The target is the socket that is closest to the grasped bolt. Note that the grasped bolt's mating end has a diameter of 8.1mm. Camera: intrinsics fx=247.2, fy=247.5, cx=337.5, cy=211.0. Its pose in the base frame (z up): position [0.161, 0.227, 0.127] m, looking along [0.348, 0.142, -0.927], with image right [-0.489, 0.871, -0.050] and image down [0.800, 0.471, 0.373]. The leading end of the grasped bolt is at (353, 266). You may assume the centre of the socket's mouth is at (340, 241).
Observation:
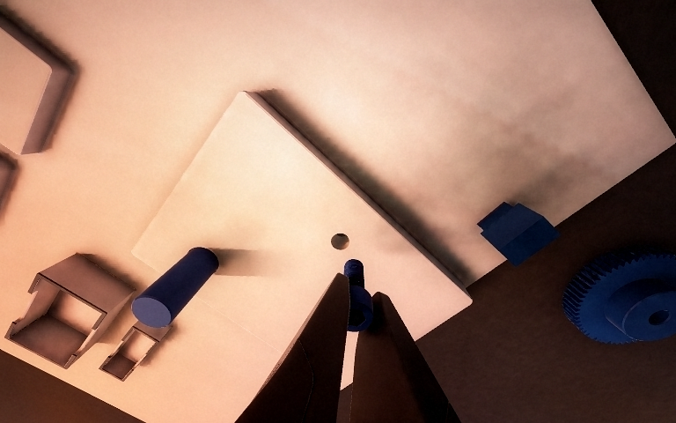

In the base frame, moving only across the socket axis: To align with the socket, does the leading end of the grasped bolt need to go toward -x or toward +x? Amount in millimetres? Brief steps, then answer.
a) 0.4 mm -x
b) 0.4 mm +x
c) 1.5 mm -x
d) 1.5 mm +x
Move to the right ≈ -6.4 mm, along [-0.48, 0.88, 0.00]
Move away from the viewer ≈ -1.8 mm, along [0.88, 0.48, 0.00]
x: -6.4 × -0.48 + -1.8 × 0.88 = 1.5 mm
Answer: d

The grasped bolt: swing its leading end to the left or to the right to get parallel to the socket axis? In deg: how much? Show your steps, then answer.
Leading end at (353, 266)
20 mm back along its center line: (353, 299)
If it were straight, that would be at (354, 299)
The difference has a component of 0.5 px to the left
At about 2.88 px/mm, that's 0.5 / 2.88 = 0.2 mm
Its tail end leans asin(0.2 / 20) = 1° that way, so its leading end points to the right
Answer: 1° left

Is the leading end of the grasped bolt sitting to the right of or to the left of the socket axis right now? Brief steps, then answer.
Leading end at (353, 266), socket at (340, 241)
Gap along the axis ≈ 17.6 mm
Pushed straight in, it lands at (353, 245)
Its miss has a component of 13.1 px to the right
Scale that way ≈ 2.05 px/mm
Offset = 13.1 / 2.05 = 6.4 mm
Answer: right

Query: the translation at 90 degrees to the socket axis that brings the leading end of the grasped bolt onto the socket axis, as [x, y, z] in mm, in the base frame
[1.5, -6.5, 0.0]

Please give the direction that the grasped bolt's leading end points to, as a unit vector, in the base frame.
[0.00, 0.01, -1.00]

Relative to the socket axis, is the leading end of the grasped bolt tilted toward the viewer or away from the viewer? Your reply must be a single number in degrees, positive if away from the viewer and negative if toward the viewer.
1

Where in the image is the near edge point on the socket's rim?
(340, 233)

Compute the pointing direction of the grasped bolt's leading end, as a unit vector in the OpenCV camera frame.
[0.06, -0.36, 0.93]

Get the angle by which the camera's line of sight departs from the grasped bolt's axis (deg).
34

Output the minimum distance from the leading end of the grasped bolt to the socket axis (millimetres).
6.6

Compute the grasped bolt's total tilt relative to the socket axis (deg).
1
